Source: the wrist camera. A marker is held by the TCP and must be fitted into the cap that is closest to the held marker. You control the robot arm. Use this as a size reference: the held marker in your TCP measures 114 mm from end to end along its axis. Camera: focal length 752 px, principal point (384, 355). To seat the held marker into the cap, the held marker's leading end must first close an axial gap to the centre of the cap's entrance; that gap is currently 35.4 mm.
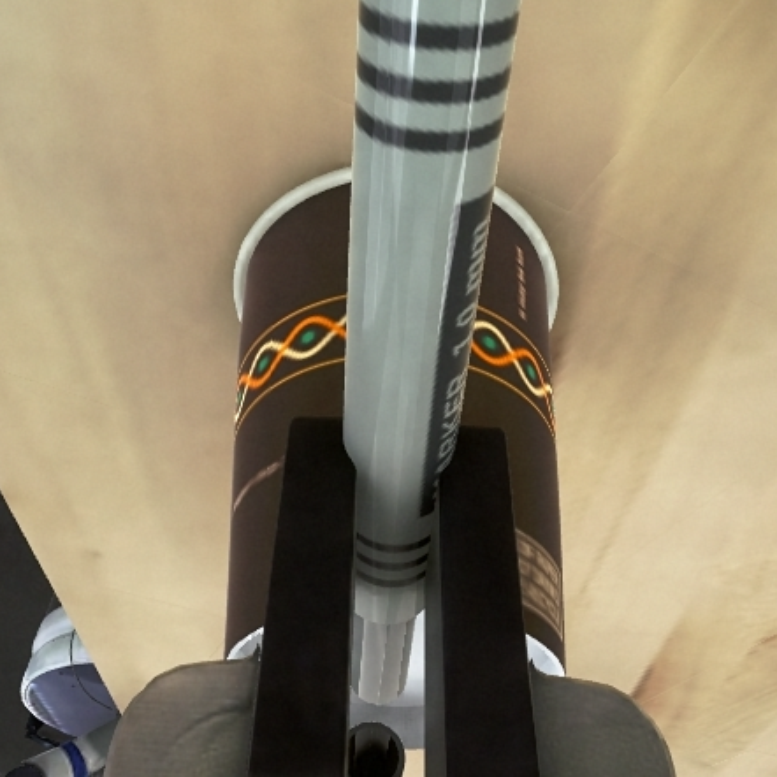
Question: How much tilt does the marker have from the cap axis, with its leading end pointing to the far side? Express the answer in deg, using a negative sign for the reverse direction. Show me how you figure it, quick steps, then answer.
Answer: If it were straight, the marker would be seen about 24° from end-on
It's seen about 26° from end-on
Its back end leans 26 - 24 = 2° to the far side, so its leading end points to the near side
Answer: -2
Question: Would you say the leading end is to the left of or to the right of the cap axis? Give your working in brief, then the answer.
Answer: Leading end at (378, 675), cap at (371, 756)
Gap along the axis ≈ 35.4 mm
Pushed straight in, it lands at (367, 757)
Its miss has a component of 3.5 px left
Scale that way ≈ 5.35 px/mm
Offset = 3.5 / 5.35 = 0.7 mm
Answer: left
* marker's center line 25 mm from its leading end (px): (385, 587)
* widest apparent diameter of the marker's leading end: 58 px
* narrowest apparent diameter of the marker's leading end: 56 px
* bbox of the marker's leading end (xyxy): [349, 647, 406, 704]
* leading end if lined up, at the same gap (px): (382, 673)
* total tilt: 2 deg
